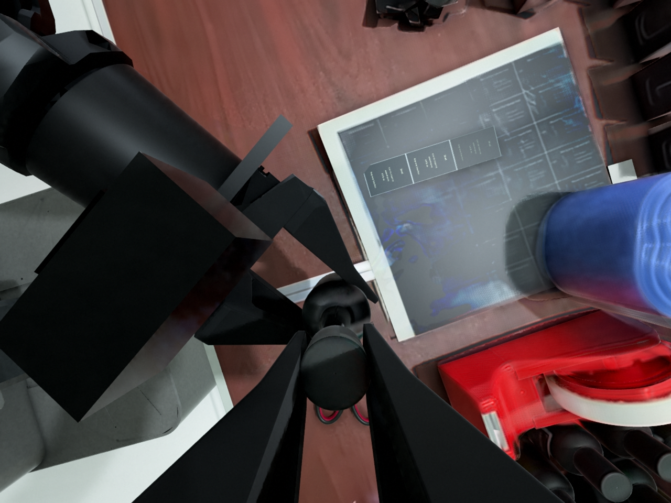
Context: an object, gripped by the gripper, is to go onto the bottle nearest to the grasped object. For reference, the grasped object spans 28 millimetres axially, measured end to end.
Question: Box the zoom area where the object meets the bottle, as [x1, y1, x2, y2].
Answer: [270, 300, 400, 430]
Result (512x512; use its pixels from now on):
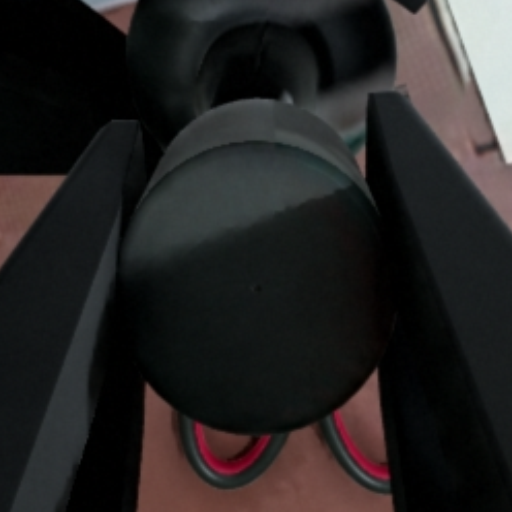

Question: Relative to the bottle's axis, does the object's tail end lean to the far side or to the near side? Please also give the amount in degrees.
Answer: 9° to the near side

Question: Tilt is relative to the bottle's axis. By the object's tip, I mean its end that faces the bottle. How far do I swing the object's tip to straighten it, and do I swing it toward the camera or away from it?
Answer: 9°, toward the camera

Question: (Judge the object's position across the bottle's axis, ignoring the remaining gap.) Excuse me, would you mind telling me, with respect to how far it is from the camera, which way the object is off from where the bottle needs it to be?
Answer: Too far from the camera

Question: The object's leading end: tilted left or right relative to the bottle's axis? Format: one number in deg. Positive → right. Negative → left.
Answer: -1

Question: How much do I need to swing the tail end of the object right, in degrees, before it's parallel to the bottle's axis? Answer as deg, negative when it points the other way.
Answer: -1

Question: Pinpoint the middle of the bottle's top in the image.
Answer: [250, 128]

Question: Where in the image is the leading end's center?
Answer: [258, 209]

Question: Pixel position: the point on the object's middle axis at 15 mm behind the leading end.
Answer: [257, 246]

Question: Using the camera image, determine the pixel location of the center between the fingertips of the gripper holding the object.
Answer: [254, 159]

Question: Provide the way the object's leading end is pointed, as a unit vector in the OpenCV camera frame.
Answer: [0.01, 0.12, 0.99]

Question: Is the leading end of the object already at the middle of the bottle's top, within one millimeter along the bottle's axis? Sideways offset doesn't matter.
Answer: No

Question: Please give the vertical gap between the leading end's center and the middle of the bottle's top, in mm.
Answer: 10.5

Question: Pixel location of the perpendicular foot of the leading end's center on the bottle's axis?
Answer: [244, 160]

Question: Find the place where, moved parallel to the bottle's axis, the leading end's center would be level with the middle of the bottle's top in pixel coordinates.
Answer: [263, 173]
